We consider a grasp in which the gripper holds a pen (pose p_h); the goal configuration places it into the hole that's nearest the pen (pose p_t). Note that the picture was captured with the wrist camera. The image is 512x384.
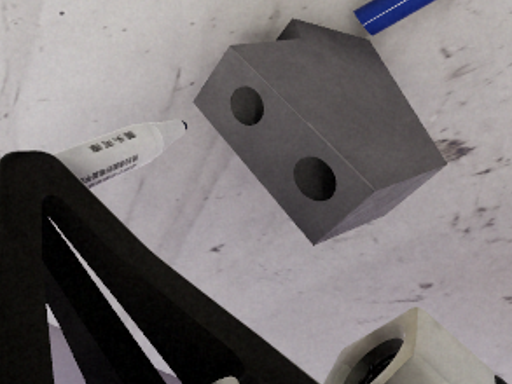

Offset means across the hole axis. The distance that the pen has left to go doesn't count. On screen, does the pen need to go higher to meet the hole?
Yes

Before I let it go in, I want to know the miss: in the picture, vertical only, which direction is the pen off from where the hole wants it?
Down

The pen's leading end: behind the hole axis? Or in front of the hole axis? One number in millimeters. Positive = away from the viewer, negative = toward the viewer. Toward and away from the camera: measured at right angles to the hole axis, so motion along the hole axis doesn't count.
1.8

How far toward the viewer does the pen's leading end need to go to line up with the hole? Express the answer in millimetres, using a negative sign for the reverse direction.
1.8

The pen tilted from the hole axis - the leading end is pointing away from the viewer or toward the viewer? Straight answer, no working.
away

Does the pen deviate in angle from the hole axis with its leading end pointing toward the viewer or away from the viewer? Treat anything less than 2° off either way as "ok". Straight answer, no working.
away

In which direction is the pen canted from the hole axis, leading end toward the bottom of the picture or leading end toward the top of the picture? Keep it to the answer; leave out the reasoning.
up

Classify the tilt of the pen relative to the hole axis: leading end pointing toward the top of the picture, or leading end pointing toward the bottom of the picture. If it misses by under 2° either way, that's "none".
up

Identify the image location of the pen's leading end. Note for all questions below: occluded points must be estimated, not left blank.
x=186, y=124

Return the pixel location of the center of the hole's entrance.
x=246, y=105

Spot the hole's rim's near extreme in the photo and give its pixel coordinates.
x=263, y=102

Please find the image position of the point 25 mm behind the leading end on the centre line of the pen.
x=144, y=141

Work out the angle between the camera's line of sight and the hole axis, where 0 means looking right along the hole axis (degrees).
39.5°

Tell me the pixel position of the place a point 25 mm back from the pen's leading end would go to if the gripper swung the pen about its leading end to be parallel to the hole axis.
x=131, y=135

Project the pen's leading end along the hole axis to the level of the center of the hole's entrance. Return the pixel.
x=244, y=113
